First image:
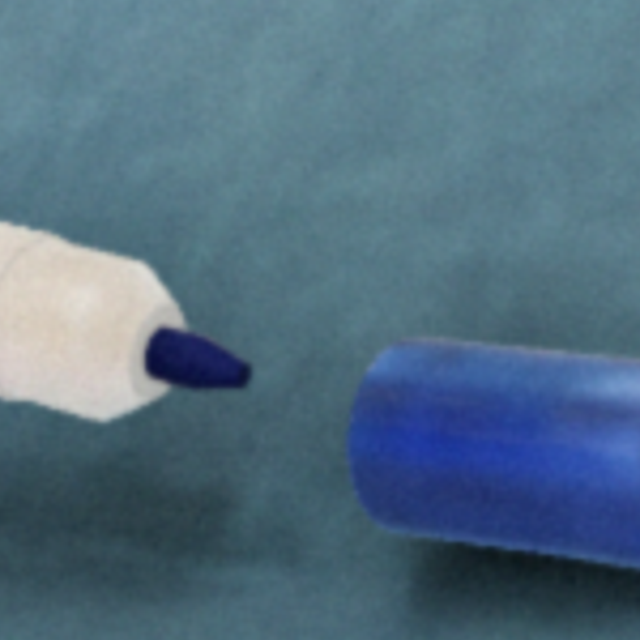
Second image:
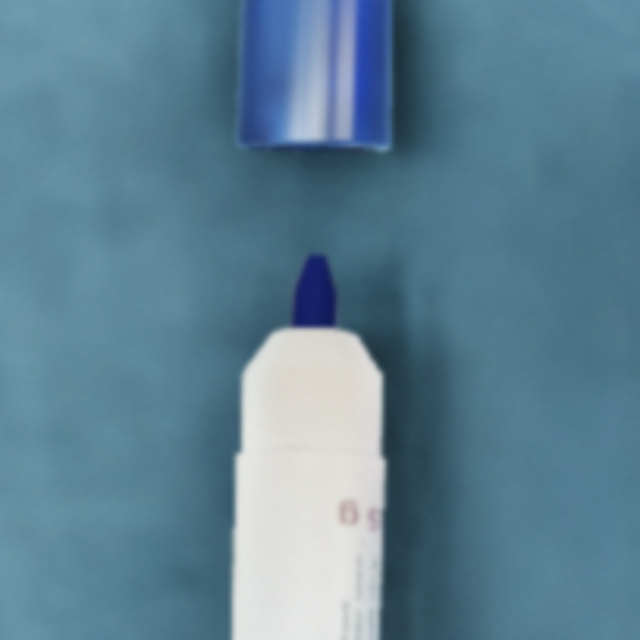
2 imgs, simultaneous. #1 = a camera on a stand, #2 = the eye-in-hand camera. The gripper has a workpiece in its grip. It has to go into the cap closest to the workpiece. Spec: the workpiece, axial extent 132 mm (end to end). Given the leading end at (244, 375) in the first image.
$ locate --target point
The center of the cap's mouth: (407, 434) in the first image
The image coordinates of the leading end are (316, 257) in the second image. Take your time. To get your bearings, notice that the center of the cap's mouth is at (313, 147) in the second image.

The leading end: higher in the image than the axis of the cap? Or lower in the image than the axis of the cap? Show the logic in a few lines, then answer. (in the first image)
Leading end at (244, 375), cap at (407, 434)
Gap along the axis ≈ 11.3 mm
Pushed straight in, it lands at (357, 387)
Its miss has a component of 41.6 px up in the image
Scale that way ≈ 13.26 px/mm
Offset = 41.6 / 13.26 = 3.1 mm
=> higher
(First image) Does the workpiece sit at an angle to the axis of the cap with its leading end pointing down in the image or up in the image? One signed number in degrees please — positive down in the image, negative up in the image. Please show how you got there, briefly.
Leading end at (244, 375)
20 mm back along its center line: (37, 319)
If it were straight, that would be at (70, 357)
The difference has a component of 33.5 px up in the image
At about 11.98 px/mm, that's 33.5 / 11.98 = 2.8 mm
Its rear end leans asin(2.8 / 20) = 8° that way, so its leading end points down in the image
=> 8
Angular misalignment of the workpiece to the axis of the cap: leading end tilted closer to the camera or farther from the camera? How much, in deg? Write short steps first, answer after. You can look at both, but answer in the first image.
Leading end at (244, 375)
20 mm back along its center line: (37, 319)
If it were straight, that would be at (70, 357)
The difference has a component of 42.5 px closer to the camera
At about 9.04 px/mm, that's 42.5 / 9.04 = 4.7 mm
Its rear end leans asin(4.7 / 20) = 14° that way, so its leading end points farther from the camera
=> farther, 14°
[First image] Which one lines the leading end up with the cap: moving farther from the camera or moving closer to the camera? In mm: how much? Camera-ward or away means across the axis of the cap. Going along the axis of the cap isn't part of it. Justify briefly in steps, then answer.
The first image: leading end at (244, 375), cap at (407, 434)
The second image: leading end at (316, 257), cap at (313, 147)
Let g be the gap along the axis, d the offset away from the first image's camera, and s the offset downward in the first image
s ≈ -3.1 mm
In the first image it looks 13.1 mm out along the axis: 0.8 g - 0.6 d - 0.01 s = 13.1
In the second image it looks 11.0 mm out along the axis: 1.0 g + 0.04 d + 0.02 s = 11.0
Solving: g = 11.3 mm, d = -6.7 mm
=> farther, 6.7 mm
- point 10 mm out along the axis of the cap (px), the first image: (308, 422)
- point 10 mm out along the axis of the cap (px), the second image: (311, 242)
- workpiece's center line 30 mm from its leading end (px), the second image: (308, 556)
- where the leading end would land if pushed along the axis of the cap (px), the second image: (318, 144)
